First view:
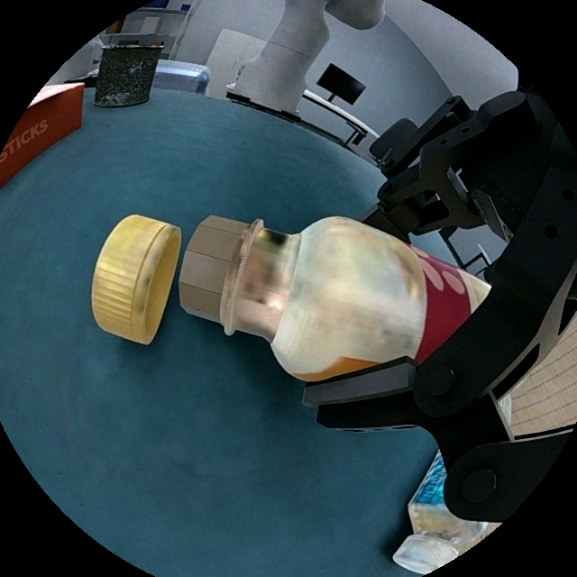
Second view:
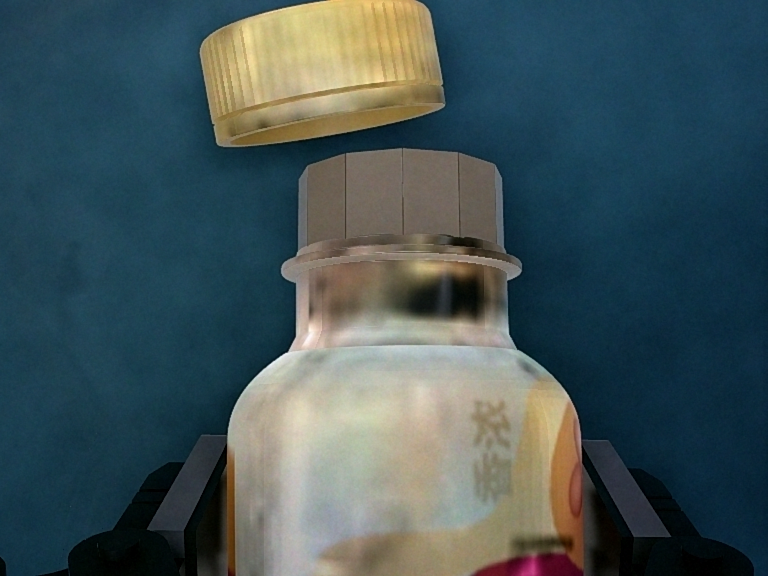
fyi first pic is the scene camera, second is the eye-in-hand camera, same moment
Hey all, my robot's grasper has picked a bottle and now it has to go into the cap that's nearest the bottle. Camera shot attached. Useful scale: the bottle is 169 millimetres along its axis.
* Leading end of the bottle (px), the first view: (202, 264)
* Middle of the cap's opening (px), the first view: (162, 286)
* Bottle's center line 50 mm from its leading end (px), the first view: (342, 302)
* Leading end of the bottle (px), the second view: (400, 178)
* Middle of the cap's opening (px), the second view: (332, 126)
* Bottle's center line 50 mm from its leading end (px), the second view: (404, 481)
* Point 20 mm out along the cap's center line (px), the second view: (352, 240)
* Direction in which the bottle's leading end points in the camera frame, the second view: [-0.01, -0.99, 0.15]
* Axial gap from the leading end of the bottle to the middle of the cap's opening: 11.0 mm
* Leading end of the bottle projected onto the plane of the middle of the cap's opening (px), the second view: (389, 114)
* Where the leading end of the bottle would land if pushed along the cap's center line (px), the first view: (172, 255)

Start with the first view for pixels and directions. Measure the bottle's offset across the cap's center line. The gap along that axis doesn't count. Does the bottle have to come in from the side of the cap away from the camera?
Yes

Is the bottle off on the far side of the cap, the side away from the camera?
Yes

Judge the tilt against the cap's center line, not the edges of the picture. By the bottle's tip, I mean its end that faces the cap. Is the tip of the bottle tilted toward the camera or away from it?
away

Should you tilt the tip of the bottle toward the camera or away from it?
toward

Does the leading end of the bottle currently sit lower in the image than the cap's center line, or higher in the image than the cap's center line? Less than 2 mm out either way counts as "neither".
Higher

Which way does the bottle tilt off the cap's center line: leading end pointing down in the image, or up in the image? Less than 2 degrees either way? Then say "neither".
neither

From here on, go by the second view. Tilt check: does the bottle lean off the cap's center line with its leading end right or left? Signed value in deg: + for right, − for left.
9
